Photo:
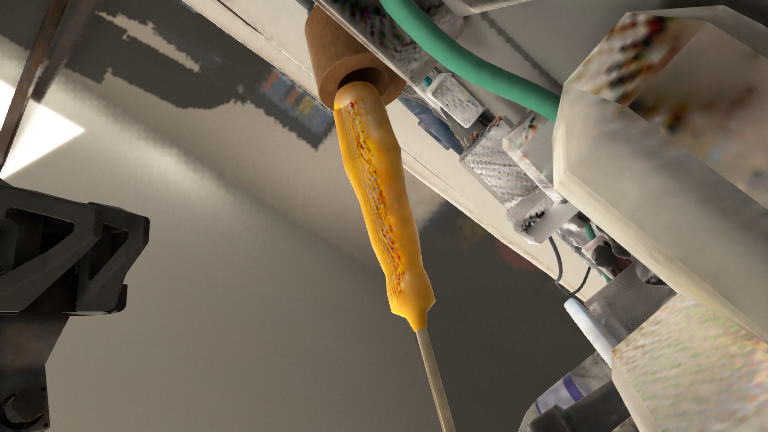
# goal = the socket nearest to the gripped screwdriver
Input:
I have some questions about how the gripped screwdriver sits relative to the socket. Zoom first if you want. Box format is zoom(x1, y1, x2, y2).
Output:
zoom(220, 30, 450, 260)
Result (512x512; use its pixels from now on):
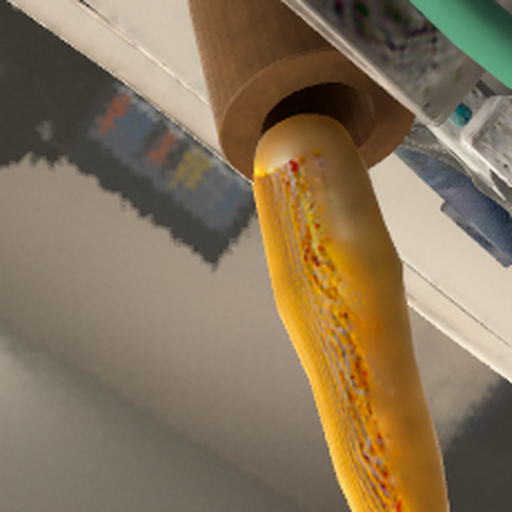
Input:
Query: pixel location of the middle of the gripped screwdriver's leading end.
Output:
(299, 137)
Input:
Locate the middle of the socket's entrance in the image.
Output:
(320, 126)
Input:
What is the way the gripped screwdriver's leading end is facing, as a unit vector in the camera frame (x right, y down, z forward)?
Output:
[-0.23, -0.87, 0.43]
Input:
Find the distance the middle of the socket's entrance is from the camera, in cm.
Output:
18.6 cm
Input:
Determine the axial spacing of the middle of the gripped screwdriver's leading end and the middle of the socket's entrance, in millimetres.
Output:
1.6 mm
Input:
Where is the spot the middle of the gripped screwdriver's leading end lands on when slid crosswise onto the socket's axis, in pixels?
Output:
(322, 132)
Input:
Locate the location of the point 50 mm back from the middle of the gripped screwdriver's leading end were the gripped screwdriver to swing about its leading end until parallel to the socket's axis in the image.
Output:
(364, 374)
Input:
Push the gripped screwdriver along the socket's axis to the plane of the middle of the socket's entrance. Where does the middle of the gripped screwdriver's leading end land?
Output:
(298, 130)
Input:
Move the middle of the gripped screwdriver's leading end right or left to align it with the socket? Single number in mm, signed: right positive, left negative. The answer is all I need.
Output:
4.3
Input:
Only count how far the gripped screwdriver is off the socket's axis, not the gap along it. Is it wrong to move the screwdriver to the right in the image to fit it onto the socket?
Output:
No
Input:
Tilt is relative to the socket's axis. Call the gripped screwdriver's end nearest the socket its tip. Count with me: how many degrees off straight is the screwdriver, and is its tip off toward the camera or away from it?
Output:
4 degrees, away from the camera.
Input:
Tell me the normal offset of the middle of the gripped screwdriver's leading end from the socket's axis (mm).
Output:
4.3 mm
